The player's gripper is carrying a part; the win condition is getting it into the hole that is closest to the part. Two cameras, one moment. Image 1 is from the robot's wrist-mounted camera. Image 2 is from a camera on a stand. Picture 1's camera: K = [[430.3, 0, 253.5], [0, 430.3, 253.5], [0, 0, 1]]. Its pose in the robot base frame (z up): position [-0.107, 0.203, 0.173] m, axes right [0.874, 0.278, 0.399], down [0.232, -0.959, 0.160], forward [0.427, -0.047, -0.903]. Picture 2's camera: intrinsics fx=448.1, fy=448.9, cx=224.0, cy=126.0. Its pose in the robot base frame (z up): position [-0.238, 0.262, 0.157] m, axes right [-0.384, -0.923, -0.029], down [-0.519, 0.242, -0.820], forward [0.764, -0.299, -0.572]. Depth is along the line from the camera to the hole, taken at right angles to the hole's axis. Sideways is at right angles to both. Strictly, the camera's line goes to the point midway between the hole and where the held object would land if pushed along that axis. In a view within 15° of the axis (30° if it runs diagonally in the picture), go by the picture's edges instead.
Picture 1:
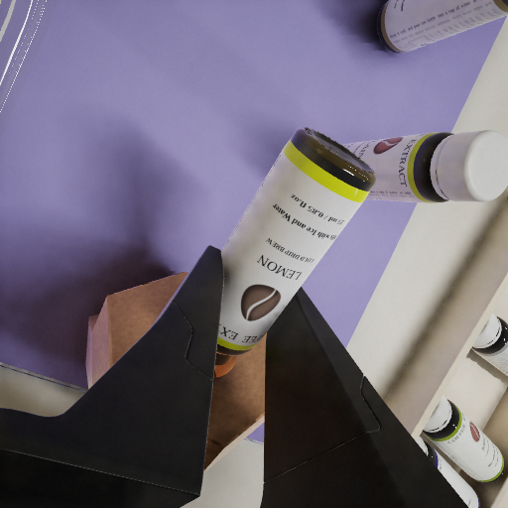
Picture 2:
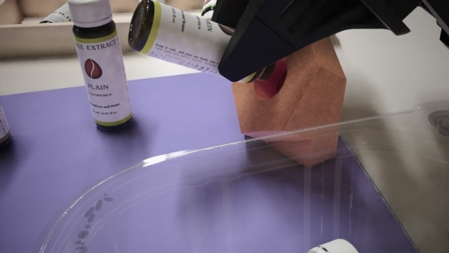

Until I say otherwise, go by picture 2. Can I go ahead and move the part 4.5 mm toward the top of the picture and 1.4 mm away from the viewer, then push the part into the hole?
No. That move goes the wrong way. Swing the part's back end 5.1 deg toward the top of the picture and 5.4 deg toward the viewer, pivoting on its leading end. Move the part 4.5 mm toward the bottom of the picture and 1.4 mm away from the viewer. Then slide it straight in.
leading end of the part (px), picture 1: x=209, y=344
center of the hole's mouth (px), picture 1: x=201, y=344
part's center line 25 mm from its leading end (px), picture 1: x=248, y=285
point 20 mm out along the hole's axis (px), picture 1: x=227, y=304
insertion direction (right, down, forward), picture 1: [-0.45, 0.71, 0.54]
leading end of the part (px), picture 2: x=266, y=65
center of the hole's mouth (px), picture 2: x=269, y=76
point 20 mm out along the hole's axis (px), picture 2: x=240, y=64
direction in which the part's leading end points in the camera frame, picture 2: [0.86, 0.20, 0.47]
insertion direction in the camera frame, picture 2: [0.79, 0.25, 0.56]
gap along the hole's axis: 5.9 mm
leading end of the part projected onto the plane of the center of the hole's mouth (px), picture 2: x=274, y=69
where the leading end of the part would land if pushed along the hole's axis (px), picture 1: x=201, y=355

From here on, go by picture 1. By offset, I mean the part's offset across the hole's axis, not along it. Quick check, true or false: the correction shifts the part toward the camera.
False

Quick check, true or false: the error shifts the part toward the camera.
True

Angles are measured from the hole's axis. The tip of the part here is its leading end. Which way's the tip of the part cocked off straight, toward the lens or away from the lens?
Toward

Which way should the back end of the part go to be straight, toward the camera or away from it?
Toward the camera, by 7.4°.
